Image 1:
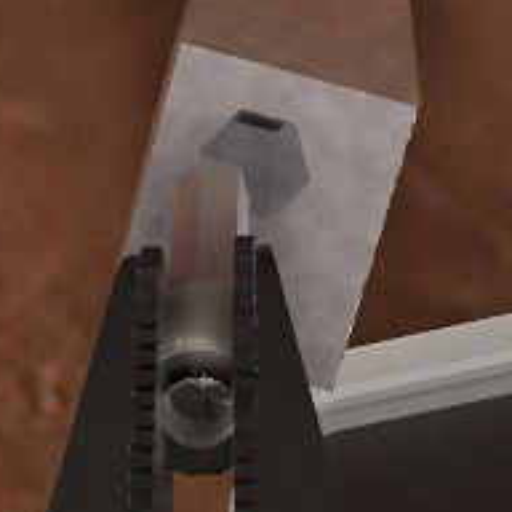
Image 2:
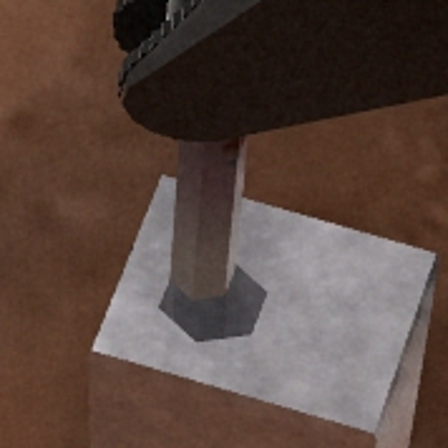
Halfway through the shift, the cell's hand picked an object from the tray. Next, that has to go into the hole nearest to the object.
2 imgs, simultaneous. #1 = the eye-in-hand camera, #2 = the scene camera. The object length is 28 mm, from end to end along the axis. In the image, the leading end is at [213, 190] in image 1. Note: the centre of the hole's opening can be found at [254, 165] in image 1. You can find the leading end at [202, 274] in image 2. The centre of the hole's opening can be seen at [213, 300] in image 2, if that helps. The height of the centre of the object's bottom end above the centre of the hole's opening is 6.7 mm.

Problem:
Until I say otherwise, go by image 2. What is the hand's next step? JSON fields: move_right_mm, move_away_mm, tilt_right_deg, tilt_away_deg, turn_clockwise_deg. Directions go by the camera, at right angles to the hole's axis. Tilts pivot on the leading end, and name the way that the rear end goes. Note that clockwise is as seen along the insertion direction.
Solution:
{"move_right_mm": 0.9, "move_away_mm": 2.3, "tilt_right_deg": -1, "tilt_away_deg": -2, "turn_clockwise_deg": 0}
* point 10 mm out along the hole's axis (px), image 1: [248, 225]
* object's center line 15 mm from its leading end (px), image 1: [207, 296]
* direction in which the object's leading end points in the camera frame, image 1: [0.04, -0.24, 0.97]
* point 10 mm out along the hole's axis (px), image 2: [217, 219]
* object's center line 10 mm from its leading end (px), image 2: [209, 186]
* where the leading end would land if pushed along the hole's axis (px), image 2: [199, 327]
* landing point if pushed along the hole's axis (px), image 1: [219, 152]
